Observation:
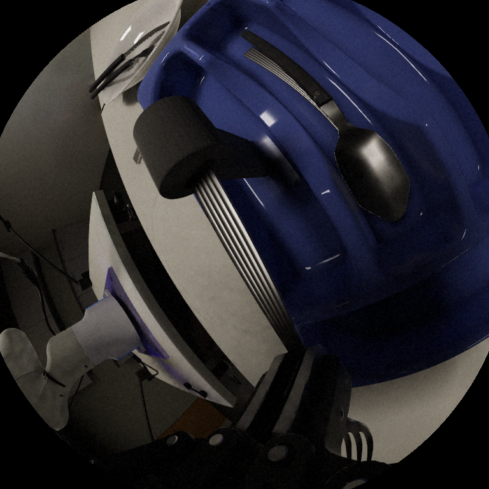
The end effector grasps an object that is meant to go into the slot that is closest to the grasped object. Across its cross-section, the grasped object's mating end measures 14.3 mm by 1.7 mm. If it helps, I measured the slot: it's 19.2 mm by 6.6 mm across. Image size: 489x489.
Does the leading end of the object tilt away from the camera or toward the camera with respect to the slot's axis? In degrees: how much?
8.7° away
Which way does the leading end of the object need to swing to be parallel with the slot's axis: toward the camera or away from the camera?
toward
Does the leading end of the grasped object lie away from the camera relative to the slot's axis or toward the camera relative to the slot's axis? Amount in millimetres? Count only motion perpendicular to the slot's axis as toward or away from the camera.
0.8 mm away
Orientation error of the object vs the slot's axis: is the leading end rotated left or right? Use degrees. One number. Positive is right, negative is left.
2.3
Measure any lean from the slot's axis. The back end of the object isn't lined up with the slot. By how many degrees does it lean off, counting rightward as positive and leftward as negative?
-2.3°
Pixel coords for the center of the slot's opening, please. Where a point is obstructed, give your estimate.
(197, 174)
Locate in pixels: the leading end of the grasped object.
(201, 177)
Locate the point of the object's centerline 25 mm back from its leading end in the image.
(228, 227)
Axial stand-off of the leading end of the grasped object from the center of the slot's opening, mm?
1.7 mm
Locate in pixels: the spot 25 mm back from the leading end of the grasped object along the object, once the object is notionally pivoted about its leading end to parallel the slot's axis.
(231, 227)
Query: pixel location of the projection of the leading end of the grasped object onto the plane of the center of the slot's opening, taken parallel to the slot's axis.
(199, 174)
